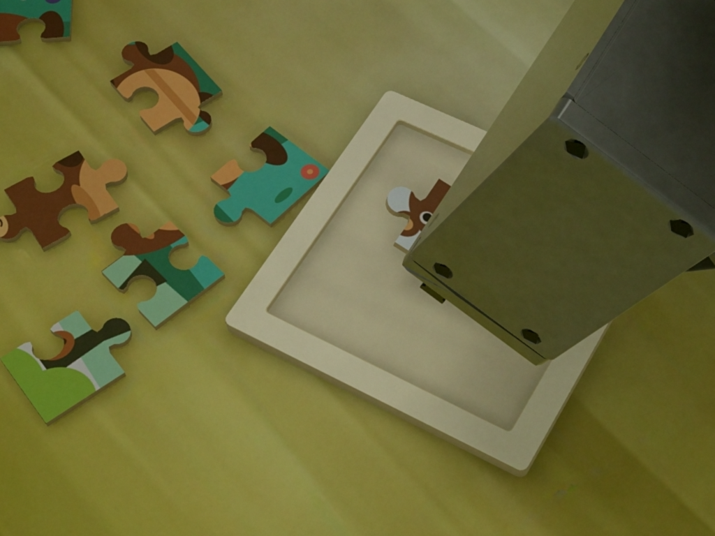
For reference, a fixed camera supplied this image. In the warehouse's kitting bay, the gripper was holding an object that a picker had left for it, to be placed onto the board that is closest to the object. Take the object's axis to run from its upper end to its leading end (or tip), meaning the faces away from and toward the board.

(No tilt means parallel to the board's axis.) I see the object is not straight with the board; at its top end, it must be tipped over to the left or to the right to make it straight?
It must be tipped to the left.
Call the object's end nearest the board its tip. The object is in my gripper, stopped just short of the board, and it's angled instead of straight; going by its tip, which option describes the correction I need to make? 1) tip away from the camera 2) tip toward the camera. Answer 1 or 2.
2
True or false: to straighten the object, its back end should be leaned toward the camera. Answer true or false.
false
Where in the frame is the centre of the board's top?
[450, 269]
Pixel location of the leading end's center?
[454, 238]
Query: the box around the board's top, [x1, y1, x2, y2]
[264, 122, 631, 436]
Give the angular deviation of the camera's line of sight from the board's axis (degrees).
32°
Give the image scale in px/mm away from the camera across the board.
2.6
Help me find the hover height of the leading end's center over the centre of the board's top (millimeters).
19 mm
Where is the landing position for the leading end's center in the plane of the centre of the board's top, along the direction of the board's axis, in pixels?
[453, 270]
